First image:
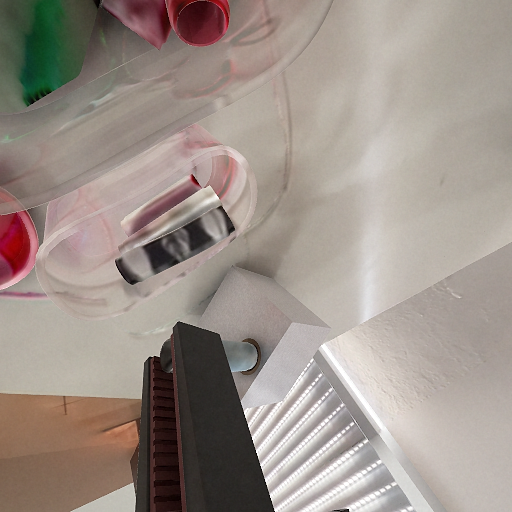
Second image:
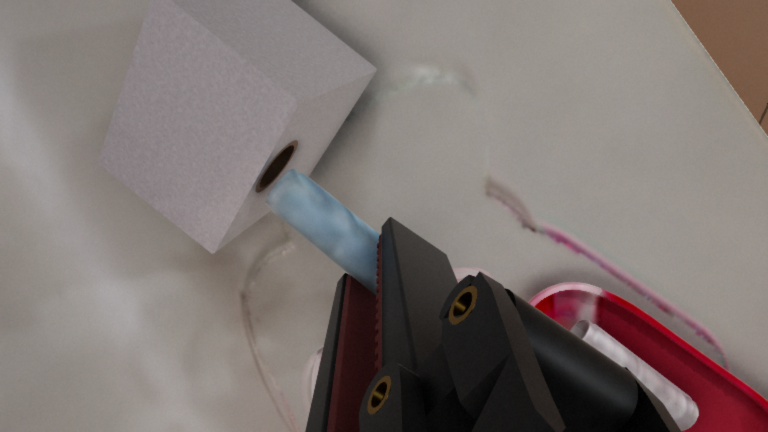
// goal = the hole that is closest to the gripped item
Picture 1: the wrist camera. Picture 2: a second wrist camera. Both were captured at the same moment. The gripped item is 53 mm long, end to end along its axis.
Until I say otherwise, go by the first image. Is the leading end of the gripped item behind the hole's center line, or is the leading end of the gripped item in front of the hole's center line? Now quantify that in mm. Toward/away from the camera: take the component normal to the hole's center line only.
In front, 4.3 mm
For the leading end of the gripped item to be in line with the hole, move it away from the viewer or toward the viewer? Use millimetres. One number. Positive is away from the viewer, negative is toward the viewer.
4.3
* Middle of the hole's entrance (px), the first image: (247, 356)
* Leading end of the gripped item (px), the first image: (248, 356)
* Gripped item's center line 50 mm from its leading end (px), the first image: (174, 355)
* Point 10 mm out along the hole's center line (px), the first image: (236, 356)
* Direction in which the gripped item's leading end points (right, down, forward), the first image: [0.63, 0.27, 0.73]
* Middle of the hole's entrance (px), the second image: (277, 166)
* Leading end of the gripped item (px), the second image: (278, 184)
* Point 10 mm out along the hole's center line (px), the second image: (302, 186)
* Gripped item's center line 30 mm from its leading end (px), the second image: (353, 245)
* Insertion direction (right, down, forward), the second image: [-0.78, -0.62, 0.00]
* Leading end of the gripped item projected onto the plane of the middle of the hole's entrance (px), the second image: (268, 176)
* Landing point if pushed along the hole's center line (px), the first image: (253, 356)
